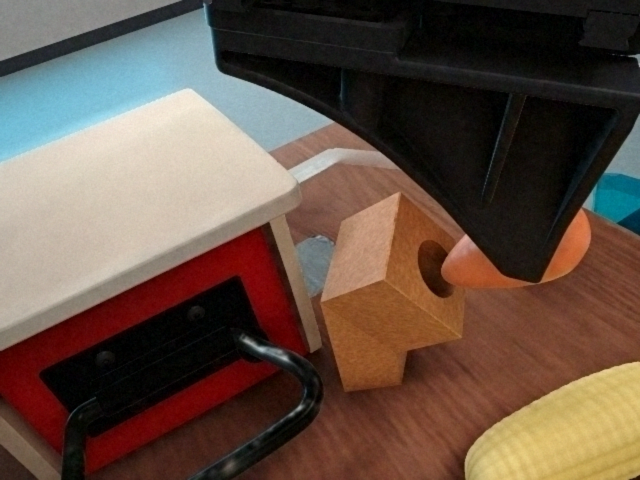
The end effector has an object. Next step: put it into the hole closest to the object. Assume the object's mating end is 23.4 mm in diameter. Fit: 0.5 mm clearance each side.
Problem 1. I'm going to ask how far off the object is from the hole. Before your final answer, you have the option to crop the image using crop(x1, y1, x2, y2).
crop(380, 150, 620, 390)
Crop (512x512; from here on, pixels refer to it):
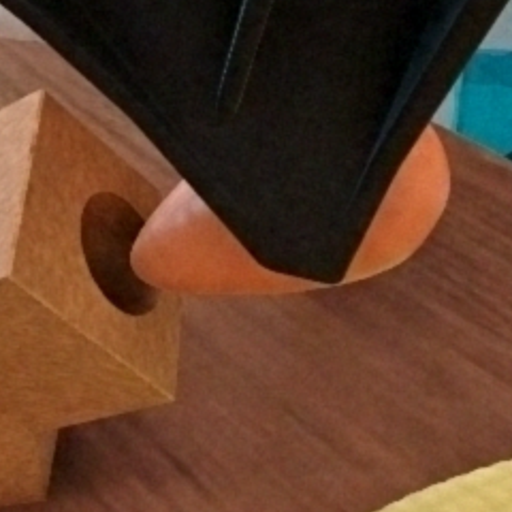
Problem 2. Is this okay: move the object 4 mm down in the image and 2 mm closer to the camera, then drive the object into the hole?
Not yet. That move goes the wrong way. Swing the object's tail end 3 deg down in the image and 2 deg farther from the camera, pivoting on its leading end. Shift the object 4 mm up in the image and 2 mm closer to the camera. Then push it straight in.
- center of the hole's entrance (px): x=122, y=252
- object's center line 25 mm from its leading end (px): x=249, y=220
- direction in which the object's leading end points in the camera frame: [-0.60, 0.37, 0.71]
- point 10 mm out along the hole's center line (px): x=166, y=237
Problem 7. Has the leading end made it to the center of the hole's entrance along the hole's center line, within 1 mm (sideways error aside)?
yes
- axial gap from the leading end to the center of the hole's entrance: 1 mm
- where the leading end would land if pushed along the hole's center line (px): x=133, y=268
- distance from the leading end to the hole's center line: 4 mm
